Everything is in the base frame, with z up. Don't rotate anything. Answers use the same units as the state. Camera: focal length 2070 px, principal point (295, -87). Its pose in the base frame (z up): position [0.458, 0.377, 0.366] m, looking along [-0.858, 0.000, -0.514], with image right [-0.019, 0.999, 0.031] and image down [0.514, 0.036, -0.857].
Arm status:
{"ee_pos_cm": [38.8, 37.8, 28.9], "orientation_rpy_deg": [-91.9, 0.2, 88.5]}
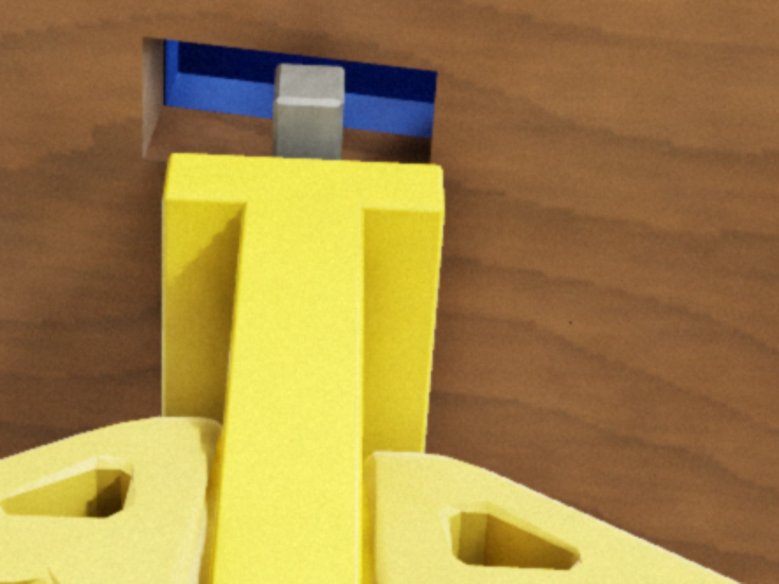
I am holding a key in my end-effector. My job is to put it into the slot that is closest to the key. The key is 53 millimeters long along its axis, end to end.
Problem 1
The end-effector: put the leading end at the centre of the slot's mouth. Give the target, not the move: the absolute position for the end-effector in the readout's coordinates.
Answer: [38.4, 37.7, 29.0]

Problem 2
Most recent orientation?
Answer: [-91.9, 0.2, 88.5]
